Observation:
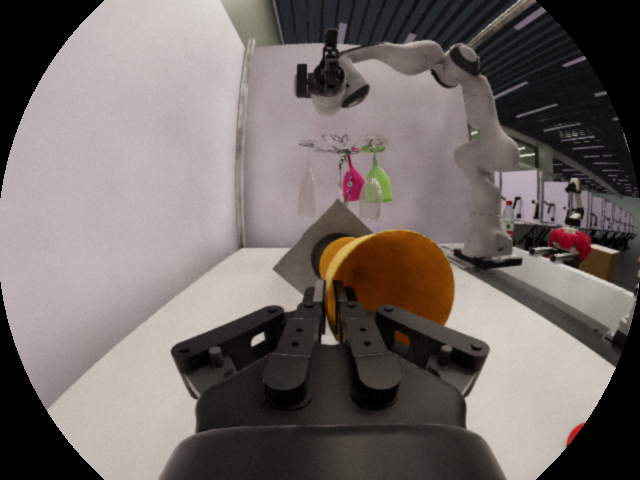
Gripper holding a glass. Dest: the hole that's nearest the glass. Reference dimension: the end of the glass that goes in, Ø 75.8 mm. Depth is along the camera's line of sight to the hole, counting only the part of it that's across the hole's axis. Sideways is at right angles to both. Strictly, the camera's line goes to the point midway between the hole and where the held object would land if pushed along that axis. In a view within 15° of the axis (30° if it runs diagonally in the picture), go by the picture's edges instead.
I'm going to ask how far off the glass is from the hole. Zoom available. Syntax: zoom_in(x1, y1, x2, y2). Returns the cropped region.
zoom_in(230, 180, 460, 410)
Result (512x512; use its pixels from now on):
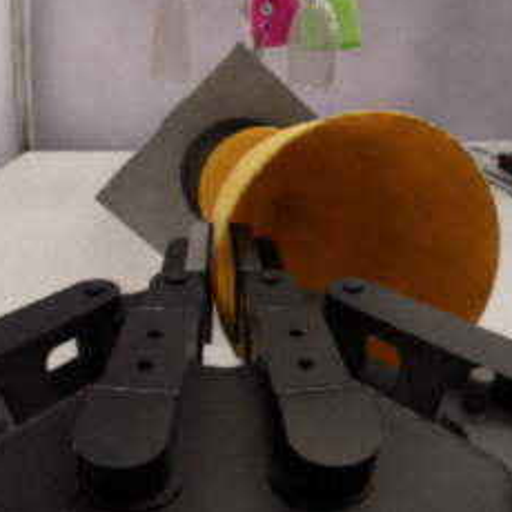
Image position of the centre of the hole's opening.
[239, 177]
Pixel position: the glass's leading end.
[263, 191]
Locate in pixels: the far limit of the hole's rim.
[262, 227]
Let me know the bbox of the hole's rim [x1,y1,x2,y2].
[179, 118, 298, 232]
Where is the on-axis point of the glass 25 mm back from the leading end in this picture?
[271, 197]
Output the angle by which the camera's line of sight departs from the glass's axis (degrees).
12
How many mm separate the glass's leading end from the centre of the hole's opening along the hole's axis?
Can't tell exactly from this far: roughly 4 to 37 mm. A closer look would help.
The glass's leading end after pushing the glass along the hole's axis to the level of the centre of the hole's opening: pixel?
[256, 178]
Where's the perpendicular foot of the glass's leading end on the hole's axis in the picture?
[244, 190]
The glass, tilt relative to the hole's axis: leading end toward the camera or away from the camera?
away
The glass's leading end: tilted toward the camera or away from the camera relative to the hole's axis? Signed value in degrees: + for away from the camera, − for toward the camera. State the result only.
9
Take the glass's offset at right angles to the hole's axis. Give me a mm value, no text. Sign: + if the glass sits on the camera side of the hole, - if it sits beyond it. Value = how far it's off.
-5.7
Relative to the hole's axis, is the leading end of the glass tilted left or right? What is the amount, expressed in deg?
5° left
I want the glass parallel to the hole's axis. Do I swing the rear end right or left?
left
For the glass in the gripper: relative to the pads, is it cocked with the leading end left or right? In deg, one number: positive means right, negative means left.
-5
